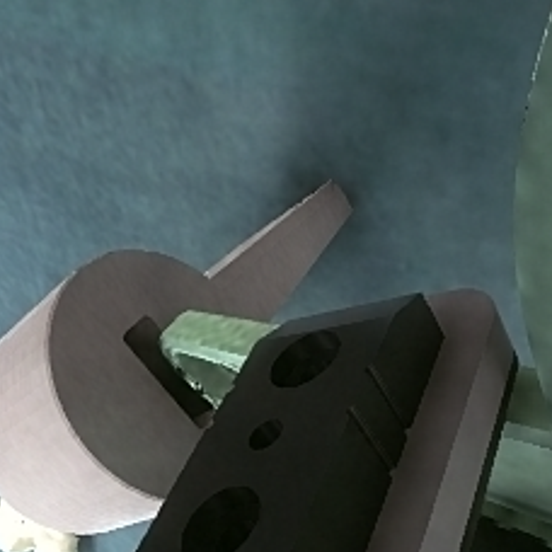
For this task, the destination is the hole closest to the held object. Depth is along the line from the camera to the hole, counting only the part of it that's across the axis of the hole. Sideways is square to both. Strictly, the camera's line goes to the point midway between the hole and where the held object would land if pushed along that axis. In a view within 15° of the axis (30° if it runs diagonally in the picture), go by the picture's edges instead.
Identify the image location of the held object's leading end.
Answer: [186, 358]

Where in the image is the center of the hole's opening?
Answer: [174, 372]

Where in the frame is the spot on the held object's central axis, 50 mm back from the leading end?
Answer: [386, 418]

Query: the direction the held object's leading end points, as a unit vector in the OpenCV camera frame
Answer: [-0.59, -0.24, 0.77]

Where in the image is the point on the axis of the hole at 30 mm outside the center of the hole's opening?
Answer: [285, 311]

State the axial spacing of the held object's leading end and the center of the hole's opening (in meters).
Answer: 0.004 m

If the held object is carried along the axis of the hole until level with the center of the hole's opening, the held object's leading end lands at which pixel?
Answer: [174, 364]

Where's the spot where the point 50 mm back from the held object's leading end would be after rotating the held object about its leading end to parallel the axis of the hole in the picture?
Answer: [412, 229]

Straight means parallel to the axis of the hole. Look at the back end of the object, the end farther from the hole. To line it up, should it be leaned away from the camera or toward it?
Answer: Away

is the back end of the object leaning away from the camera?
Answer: no

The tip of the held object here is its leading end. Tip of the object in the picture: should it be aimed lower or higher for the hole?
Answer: lower

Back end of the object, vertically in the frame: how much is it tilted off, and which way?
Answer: 21°, down

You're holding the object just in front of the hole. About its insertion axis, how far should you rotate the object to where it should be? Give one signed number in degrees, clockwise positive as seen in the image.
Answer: +9°

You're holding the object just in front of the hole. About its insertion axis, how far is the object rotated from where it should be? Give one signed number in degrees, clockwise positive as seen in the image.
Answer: -9°

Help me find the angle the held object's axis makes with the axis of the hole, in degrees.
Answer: 28°
